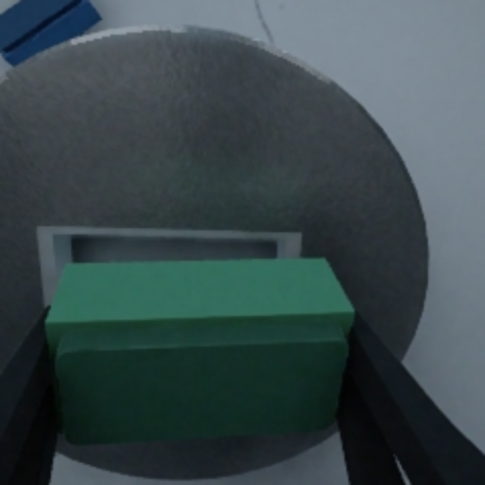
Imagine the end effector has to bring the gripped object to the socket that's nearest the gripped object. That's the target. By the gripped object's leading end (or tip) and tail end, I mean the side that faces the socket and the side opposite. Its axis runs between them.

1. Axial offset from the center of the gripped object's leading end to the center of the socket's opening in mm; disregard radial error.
18.0 mm
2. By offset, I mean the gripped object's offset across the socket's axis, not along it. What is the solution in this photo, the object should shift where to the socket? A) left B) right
A
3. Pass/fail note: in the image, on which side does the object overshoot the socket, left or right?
Right
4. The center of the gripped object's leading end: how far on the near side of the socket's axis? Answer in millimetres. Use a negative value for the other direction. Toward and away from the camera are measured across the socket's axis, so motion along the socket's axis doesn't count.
7.2
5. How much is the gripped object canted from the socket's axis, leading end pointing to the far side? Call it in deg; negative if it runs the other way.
-4
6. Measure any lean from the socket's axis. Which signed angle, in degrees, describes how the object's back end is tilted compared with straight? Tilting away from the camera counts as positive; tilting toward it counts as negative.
+4°
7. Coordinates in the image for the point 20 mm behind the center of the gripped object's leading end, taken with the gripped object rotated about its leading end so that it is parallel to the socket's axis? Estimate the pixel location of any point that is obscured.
(193, 371)
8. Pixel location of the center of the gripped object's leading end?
(197, 312)
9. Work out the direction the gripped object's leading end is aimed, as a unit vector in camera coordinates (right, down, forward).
[-0.09, -0.36, 0.93]
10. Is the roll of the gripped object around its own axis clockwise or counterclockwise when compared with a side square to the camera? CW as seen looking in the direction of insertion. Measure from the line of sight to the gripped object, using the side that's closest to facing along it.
clockwise
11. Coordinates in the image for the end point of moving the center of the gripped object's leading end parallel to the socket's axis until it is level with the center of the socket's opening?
(200, 273)
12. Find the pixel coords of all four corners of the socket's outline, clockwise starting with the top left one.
(52, 233), (286, 239), (278, 343), (61, 337)
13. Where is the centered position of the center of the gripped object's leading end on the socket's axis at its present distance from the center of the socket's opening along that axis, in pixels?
(161, 331)
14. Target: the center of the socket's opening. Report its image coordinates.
(169, 290)
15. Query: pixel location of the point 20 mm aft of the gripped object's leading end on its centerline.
(203, 378)
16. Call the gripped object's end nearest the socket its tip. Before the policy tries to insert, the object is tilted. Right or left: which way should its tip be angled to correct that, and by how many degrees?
Right, 7 degrees
